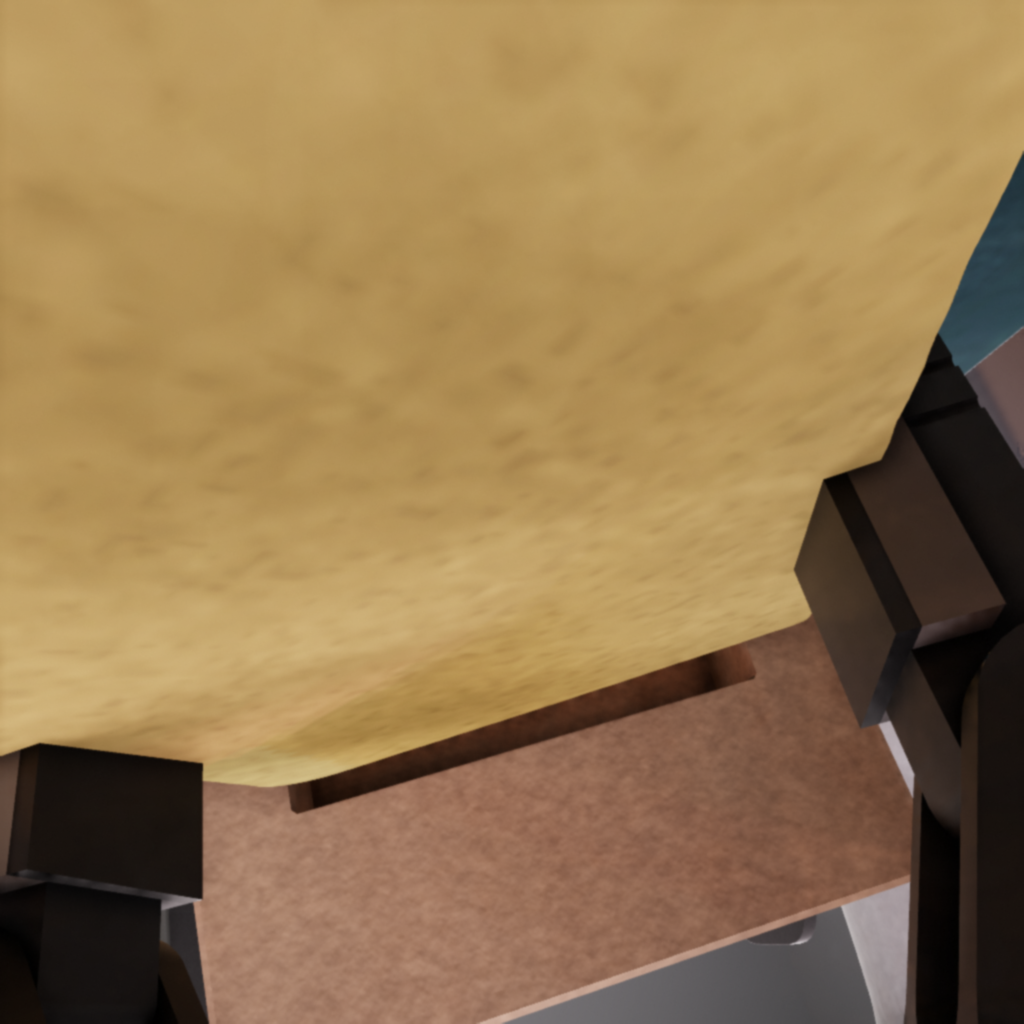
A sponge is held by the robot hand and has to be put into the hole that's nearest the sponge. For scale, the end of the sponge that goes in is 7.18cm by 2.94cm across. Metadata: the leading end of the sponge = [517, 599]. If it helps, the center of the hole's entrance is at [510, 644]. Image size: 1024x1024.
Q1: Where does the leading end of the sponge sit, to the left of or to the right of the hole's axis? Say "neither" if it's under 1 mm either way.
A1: neither
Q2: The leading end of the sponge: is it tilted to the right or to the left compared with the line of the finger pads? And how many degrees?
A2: Left, 0.4°
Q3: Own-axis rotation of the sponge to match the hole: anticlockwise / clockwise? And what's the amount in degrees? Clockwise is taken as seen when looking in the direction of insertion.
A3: Anticlockwise, 0.9°
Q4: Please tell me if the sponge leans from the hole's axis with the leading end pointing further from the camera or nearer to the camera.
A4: Further
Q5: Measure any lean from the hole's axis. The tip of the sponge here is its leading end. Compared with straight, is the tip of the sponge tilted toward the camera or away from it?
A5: The tip is tilted 6.4° away from the camera.
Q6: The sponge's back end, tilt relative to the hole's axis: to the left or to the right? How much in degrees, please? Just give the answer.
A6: Left, 13.2°
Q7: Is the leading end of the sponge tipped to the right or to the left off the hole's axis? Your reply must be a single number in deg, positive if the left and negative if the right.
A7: -13.2
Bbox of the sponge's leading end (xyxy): [291, 442, 795, 771]
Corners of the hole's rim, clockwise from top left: [256, 613], [694, 500], [767, 674], [292, 815]
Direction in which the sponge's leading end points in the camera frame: [0.20, 0.34, 0.92]
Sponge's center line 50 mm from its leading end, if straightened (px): [544, 395]
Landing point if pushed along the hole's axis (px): [511, 643]
